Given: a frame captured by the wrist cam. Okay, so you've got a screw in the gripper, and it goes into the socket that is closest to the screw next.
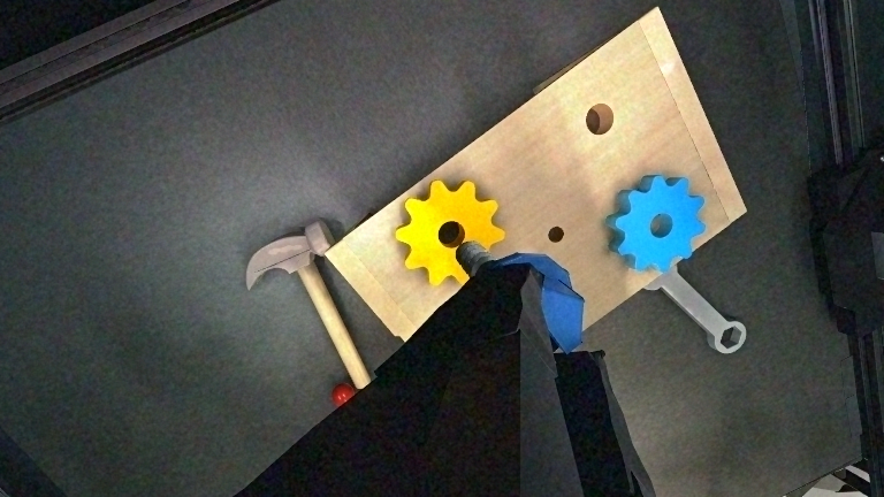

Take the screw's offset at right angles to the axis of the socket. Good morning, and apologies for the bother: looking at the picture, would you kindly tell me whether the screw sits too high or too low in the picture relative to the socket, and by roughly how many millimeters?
Too low, by 3 mm
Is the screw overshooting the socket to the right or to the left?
right
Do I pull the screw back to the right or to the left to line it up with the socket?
left
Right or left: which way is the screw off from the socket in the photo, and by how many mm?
Right, 2 mm
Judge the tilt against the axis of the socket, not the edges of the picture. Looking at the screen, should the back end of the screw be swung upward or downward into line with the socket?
upward
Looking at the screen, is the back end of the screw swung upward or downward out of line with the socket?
downward
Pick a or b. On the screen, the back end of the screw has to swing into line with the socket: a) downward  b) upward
b
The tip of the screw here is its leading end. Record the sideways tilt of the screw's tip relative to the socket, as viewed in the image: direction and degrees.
Left, 7°
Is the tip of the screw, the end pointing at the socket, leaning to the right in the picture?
No
